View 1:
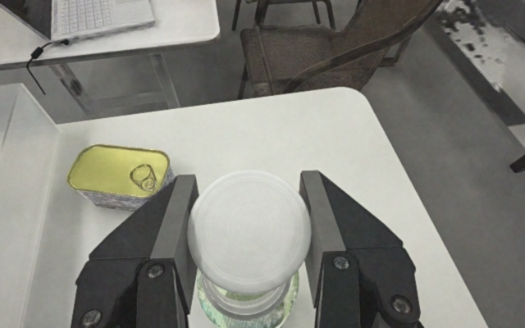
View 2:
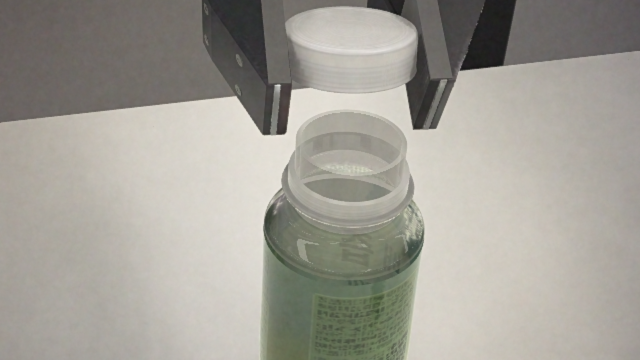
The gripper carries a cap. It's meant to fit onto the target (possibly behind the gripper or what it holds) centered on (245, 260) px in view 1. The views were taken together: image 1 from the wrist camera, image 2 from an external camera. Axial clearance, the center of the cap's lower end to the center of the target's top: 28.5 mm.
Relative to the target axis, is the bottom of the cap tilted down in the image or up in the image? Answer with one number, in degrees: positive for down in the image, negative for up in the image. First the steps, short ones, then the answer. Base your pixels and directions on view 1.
Bottom at (250, 232)
10 mm back along its center line: (249, 227)
If it were straight, that would be at (249, 222)
The difference has a component of 5.0 px down in the image
At about 3.04 px/mm, that's 5.0 / 3.04 = 1.6 mm
Its upper end leans asin(1.6 / 10) = 9° that way, so its bottom points up in the image
Answer: -9
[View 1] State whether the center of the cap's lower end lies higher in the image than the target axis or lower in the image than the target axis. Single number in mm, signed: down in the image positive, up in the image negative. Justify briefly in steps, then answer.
Bottom at (250, 232), target at (245, 260)
Gap along the axis ≈ 28.5 mm
Pushed straight on, it lands at (252, 255)
Its miss has a component of 5.2 px up in the image
Scale that way ≈ 2.39 px/mm
Offset = 5.2 / 2.39 = 2.2 mm
Answer: -2.2
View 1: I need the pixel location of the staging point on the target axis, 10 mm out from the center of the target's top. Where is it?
(243, 253)
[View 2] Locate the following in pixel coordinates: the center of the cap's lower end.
(348, 66)
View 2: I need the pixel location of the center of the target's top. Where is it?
(351, 141)
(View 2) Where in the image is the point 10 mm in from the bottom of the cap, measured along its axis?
(350, 33)
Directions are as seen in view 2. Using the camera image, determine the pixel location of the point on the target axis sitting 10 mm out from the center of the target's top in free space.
(353, 114)
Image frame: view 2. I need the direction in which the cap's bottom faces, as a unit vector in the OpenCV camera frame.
[-0.02, 0.87, 0.49]
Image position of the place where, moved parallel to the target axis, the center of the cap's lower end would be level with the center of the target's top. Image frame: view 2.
(342, 145)
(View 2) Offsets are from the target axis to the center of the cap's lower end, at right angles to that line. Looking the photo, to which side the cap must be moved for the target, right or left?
Right
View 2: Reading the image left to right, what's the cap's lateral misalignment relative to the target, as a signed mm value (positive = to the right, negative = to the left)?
-2.7 mm
